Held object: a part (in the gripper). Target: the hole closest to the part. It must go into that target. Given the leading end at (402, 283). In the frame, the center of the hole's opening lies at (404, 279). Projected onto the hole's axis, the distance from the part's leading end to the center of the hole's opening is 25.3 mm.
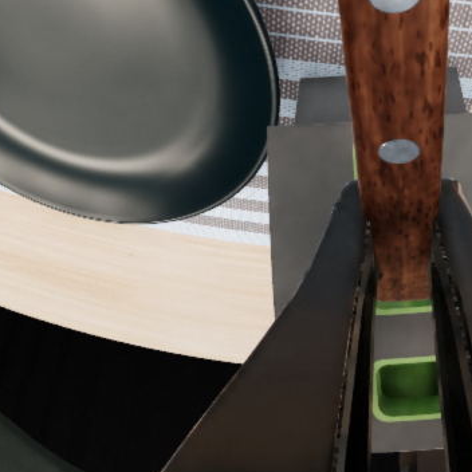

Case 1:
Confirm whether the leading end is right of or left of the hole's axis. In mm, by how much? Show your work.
Leading end at (402, 283), hole at (404, 279)
Gap along the axis ≈ 25.3 mm
Pushed straight in, it lands at (403, 273)
Its miss has a component of 0.8 px left
Scale that way ≈ 3.57 px/mm
Offset = 0.8 / 3.57 = 0.2 mm
Final answer: 0.2 mm left

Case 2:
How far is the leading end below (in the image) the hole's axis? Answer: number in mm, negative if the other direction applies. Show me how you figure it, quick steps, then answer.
Leading end at (402, 283), hole at (404, 279)
Gap along the axis ≈ 25.3 mm
Pushed straight in, it lands at (403, 273)
Its miss has a component of 6.0 px up in the image
Scale that way ≈ 3.38 px/mm
Offset = 6.0 / 3.38 = 1.8 mm
Final answer: -1.8

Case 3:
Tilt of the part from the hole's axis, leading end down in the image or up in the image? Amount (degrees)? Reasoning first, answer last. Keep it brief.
Leading end at (402, 283)
50 mm back along its center line: (399, 172)
If it were straight, that would be at (400, 321)
The difference has a component of 148.1 px up in the image
At about 6.33 px/mm, that's 148.1 / 6.33 = 23.4 mm
Its tail end leans asin(23.4 / 50) = 28° that way, so its leading end points down in the image
Final answer: 28 deg down
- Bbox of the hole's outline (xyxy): [366, 247, 442, 310]
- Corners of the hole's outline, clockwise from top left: (366, 253), (437, 247), (442, 304), (370, 310)
